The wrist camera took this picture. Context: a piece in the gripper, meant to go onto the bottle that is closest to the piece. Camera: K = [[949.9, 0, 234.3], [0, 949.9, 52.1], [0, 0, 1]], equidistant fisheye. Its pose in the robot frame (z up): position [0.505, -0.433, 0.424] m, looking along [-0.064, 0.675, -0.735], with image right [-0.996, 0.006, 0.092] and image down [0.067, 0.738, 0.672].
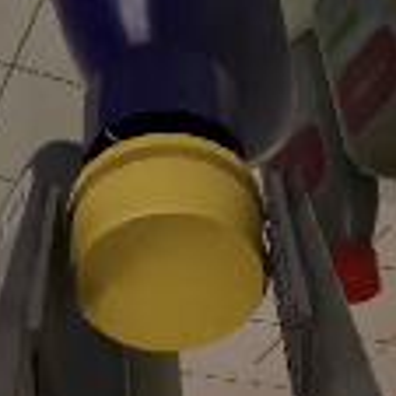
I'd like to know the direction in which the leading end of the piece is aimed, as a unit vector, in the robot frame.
[0.00, 0.25, -0.97]
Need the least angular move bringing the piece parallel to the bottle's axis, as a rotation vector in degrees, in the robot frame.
[-14, 0, 0]
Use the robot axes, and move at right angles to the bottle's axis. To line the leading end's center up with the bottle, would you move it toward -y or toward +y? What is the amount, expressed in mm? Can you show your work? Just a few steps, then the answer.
Move to the right ≈ 0.2 mm, along [-1.00, 0.03, 0.00]
Move further from the camera ≈ -0.2 mm, along [0.03, 1.00, 0.00]
y: 0.2 × 0.03 + -0.2 × 1.0 = -0.2 mm
So: -y, 0.2 mm
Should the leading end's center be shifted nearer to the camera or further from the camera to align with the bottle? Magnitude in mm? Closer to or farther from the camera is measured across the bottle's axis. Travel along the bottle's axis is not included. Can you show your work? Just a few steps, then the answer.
Leading end at (166,215), bottle at (164,166)
Gap along the axis ≈ 15.0 mm
Pushed straight on, it lands at (163,166)
Its miss has a component of 0.5 px further from the camera
Scale that way ≈ 2.69 px/mm
Offset = 0.5 / 2.69 = 0.2 mm
So: Nearer, 0.2 mm
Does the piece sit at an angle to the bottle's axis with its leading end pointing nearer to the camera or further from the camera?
Further
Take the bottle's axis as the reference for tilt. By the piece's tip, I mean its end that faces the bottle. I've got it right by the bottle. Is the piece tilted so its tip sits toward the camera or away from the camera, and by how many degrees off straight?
Tip away from the camera, 14°
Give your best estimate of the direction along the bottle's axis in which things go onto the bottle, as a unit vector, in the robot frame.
[0.00, 0.00, -1.00]
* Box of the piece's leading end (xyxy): [68, 133, 264, 287]
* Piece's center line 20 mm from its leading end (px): (169,272)
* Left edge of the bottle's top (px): (82,170)
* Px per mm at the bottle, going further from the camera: 2.7
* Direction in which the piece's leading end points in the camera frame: [-0.09, -0.47, 0.88]
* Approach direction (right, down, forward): [-0.09, -0.67, 0.74]
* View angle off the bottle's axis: 49 degrees
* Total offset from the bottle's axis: 0.3 mm
